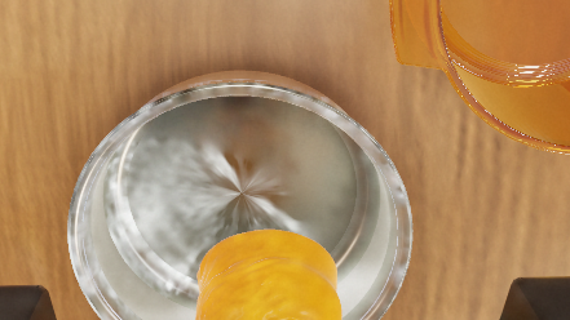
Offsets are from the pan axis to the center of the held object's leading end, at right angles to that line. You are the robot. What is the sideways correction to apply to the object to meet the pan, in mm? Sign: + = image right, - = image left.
-7.5 mm

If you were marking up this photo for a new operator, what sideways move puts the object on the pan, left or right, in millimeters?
Left, 7.5 mm

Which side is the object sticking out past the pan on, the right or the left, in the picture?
right

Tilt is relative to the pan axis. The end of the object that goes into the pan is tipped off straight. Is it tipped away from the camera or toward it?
toward

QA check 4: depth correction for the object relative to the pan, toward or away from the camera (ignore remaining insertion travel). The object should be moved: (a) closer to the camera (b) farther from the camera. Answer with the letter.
a

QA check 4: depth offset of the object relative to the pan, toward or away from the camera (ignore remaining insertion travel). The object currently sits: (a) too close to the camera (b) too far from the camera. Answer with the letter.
b

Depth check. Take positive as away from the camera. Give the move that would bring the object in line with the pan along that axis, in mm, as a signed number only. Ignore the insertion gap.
-5.1
